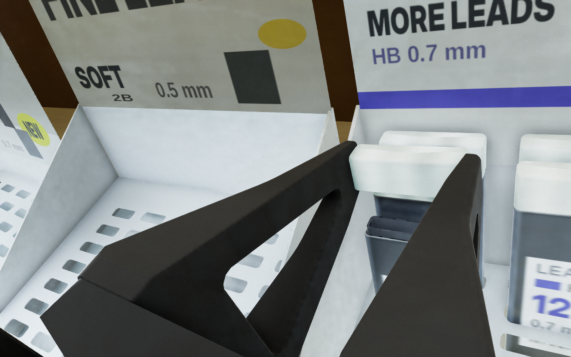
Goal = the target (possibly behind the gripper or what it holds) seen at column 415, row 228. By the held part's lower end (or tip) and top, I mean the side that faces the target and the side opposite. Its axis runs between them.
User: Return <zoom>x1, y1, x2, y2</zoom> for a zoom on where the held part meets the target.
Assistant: <zoom>350, 120, 540, 310</zoom>
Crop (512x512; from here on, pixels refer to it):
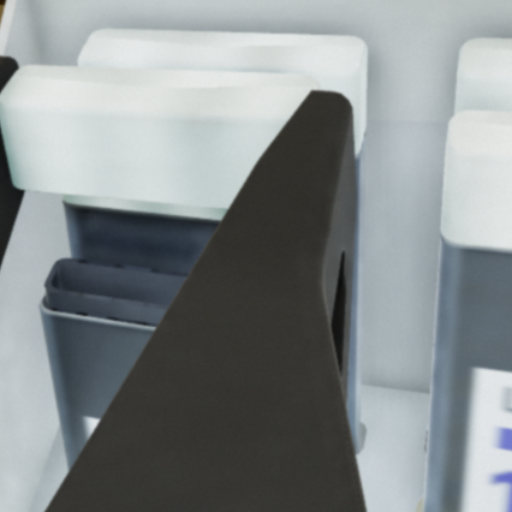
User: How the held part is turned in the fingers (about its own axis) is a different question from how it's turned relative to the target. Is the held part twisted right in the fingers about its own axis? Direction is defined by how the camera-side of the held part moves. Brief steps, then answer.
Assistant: Across its lower end, its midline runs from (20, 168) to (321, 192)
Square in the fingers, that would run from (26, 159) to (317, 203)
So it's rolled about 6° right
Answer: Yes
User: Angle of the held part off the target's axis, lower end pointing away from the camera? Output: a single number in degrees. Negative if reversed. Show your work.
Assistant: If it were straight, the held part would be seen about 53° from end-on
It's seen about 52° from end-on
Its top leans 53 - 52 = 1° towards the camera, so its lower end points away from the camera
Answer: 1
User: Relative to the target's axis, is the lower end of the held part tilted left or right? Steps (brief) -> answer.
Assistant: Lower end at (161, 179)
10 mm back along its center line: (151, 103)
If it were straight, that would be at (154, 102)
The difference has a component of 2.8 px left
At about 10.1 px/mm, that's 2.8 / 10.1 = 0.3 mm
Its top leans asin(0.3 / 10) = 2° that way, so its lower end points right
Answer: Right
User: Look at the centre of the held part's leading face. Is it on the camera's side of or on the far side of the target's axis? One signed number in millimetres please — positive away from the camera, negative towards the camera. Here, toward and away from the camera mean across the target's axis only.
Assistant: 0.1
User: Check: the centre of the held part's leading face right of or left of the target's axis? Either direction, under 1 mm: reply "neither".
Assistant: neither
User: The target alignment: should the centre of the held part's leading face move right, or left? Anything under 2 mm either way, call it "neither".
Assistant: neither
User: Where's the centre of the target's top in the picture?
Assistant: (176, 291)
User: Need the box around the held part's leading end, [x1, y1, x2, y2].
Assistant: [8, 147, 327, 218]
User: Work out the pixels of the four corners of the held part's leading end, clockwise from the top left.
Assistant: (31, 147), (327, 167), (314, 218), (8, 191)
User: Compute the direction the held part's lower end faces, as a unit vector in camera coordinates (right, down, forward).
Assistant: [0.25, 0.79, 0.55]
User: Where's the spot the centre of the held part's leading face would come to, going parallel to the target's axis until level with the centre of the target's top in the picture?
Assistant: (171, 290)
